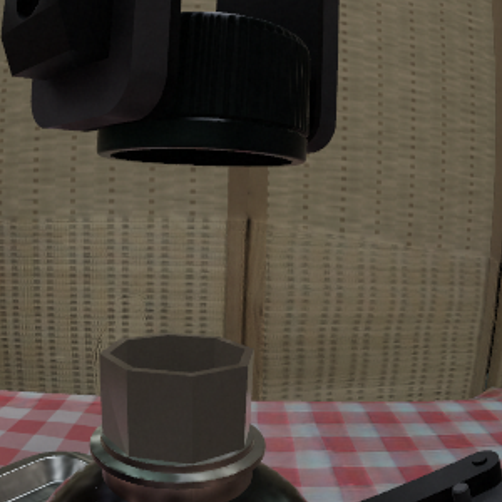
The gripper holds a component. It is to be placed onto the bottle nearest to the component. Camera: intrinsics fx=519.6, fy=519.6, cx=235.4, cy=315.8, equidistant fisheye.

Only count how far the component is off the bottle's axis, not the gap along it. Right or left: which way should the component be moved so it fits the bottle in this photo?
left
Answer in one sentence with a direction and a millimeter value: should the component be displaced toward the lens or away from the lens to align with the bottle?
It should be displaced 3 mm away from the lens.
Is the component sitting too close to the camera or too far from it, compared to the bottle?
Too close
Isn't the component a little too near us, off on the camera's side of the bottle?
Yes
